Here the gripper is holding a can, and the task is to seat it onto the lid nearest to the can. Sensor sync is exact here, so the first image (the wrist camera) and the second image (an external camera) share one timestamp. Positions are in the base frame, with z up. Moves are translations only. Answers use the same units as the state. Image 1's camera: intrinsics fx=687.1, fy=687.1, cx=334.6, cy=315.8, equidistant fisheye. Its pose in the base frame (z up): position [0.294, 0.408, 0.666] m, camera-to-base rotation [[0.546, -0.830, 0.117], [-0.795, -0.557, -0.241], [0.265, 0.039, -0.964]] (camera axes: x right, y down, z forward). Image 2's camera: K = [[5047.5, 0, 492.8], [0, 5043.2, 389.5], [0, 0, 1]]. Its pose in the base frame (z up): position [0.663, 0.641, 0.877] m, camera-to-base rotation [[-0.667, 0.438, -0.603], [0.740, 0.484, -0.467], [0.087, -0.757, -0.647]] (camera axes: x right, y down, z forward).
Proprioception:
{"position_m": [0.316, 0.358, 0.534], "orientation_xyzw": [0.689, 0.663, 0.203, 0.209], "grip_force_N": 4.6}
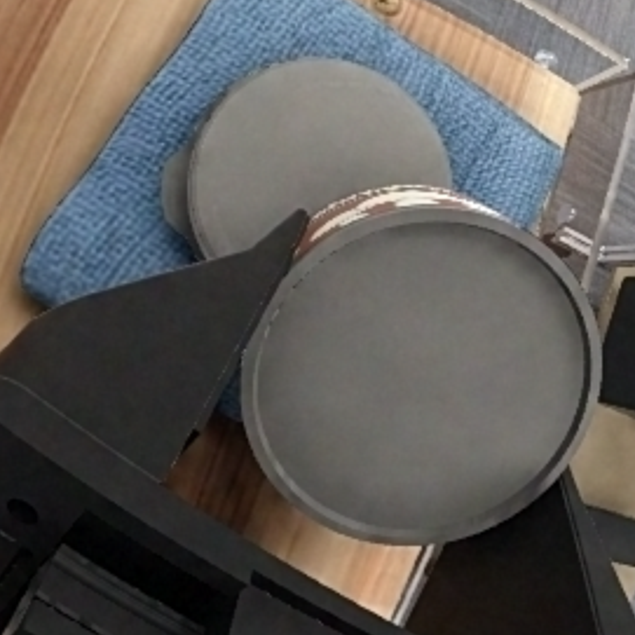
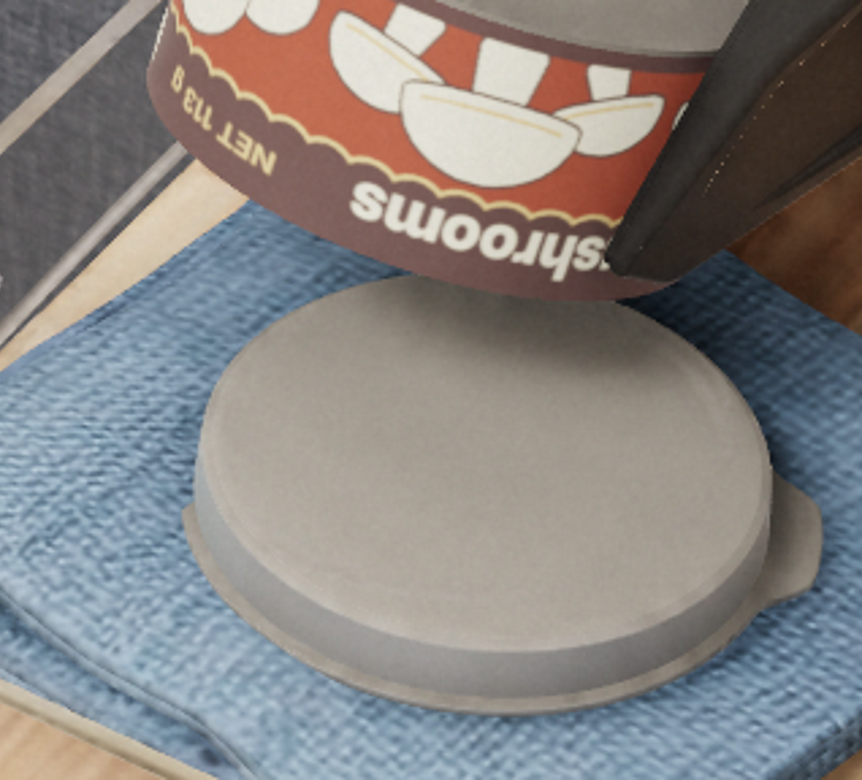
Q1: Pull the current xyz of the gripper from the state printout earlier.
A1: [0.316, 0.358, 0.534]
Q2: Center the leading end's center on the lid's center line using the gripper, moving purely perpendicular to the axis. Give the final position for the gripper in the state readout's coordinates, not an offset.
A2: [0.336, 0.387, 0.534]
